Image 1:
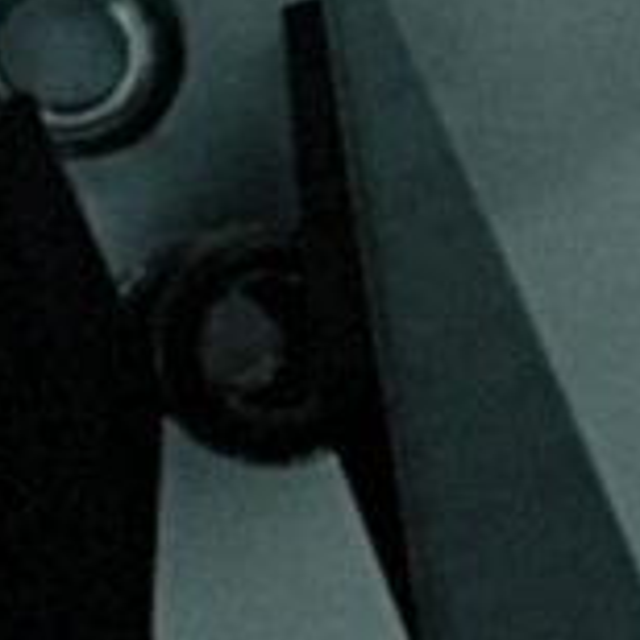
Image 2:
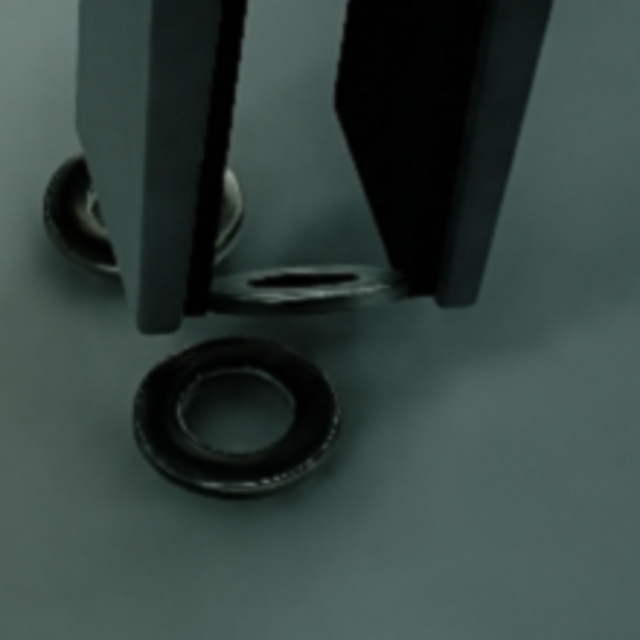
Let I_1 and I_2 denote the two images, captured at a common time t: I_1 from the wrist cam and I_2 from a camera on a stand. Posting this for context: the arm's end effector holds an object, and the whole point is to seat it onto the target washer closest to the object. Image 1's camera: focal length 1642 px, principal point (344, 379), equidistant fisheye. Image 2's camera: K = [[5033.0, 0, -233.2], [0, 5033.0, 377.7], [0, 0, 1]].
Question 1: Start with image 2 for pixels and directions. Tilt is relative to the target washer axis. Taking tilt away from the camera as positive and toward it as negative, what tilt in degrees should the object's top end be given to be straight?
-38°

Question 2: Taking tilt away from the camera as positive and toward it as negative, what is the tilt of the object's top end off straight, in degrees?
+38°

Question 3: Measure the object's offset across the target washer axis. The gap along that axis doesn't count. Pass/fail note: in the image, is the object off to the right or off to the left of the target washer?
Off to the right

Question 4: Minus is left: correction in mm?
-6.0 mm

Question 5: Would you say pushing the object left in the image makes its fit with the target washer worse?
No

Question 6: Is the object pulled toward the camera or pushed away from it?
pushed

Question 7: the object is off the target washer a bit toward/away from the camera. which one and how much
away, 5.6 mm

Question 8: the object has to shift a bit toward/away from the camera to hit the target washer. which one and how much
toward, 5.6 mm

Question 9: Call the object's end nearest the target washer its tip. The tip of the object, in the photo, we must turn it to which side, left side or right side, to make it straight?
left
